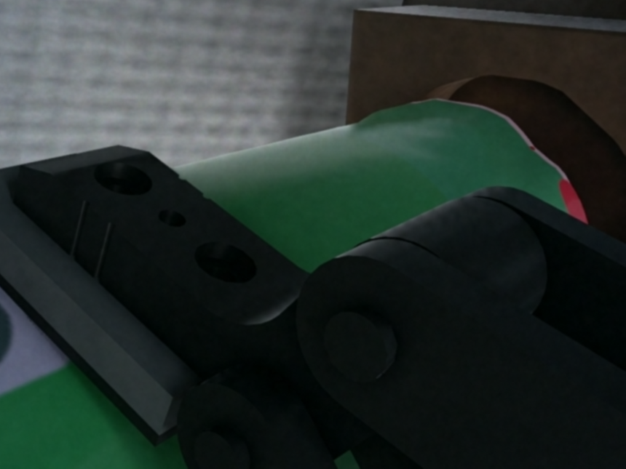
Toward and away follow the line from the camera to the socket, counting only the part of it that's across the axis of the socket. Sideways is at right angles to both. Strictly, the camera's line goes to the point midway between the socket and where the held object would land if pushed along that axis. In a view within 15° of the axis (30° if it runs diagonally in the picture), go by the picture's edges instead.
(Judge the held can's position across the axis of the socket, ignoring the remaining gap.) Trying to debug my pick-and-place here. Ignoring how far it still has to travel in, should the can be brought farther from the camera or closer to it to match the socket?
Closer
